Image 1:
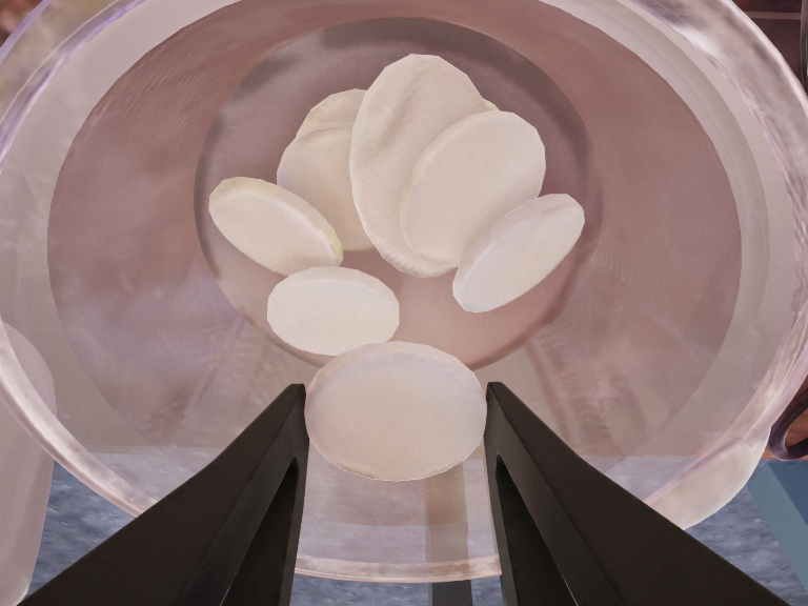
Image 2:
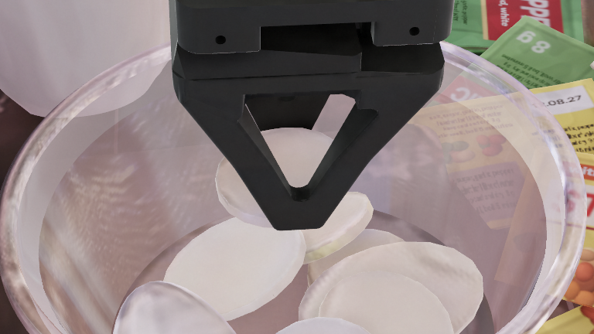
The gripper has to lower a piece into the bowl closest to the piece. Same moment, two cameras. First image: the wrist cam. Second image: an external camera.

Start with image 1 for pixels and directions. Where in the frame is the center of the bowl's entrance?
[393, 395]
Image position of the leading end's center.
[396, 408]
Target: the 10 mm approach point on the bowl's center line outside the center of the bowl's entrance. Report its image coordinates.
[391, 431]
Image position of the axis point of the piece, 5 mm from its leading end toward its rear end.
[397, 426]
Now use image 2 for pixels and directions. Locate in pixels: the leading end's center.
[283, 182]
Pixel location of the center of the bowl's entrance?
[288, 186]
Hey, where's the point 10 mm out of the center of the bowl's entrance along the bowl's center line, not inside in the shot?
[286, 161]
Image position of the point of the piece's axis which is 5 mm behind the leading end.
[282, 170]
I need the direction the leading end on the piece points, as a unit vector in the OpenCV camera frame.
[0.05, 0.71, 0.70]
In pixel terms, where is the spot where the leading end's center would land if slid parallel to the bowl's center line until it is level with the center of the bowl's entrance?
[284, 188]
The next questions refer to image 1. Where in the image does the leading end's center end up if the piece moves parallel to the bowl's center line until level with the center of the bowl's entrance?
[396, 400]
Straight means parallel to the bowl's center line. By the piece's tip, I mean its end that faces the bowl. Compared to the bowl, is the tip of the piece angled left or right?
Left.
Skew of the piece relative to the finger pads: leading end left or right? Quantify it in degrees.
left, 2 degrees
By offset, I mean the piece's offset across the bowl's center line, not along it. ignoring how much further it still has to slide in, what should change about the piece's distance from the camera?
make it closer
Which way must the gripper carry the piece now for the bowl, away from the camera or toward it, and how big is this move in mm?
Toward the camera, 1.4 mm.
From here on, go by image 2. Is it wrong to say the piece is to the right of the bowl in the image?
Yes
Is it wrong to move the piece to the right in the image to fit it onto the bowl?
No
